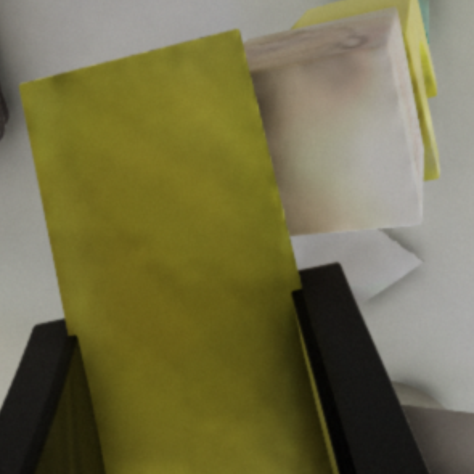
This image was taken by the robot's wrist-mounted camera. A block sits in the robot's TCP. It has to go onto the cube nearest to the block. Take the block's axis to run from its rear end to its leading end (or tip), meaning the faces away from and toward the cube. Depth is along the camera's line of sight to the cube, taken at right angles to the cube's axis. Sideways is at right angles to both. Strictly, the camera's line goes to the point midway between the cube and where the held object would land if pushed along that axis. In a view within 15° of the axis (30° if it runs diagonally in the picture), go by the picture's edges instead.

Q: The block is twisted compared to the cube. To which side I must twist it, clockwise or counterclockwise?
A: Counterclockwise

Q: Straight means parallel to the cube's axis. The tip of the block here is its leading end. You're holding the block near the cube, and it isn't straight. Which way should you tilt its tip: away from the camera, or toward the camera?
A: toward

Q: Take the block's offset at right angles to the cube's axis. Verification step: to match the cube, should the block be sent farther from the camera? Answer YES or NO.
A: NO

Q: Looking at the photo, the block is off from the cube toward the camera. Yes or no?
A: No

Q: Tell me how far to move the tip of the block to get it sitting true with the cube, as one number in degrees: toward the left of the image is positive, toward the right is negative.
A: -16°

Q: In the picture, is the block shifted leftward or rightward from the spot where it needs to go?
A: It's shifted leftward.

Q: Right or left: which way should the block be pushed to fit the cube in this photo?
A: It should be pushed to the right.

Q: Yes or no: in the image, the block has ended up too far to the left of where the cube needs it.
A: Yes
